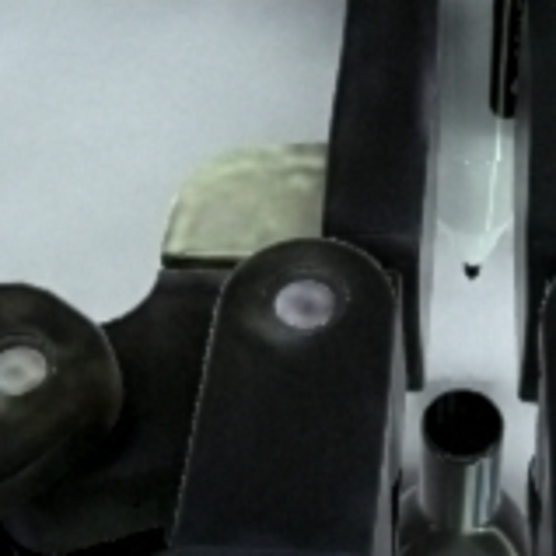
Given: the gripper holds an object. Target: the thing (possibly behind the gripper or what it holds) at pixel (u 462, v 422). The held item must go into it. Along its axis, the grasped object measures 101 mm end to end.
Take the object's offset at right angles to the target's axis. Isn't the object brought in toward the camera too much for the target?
No

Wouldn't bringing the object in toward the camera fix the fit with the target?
Yes
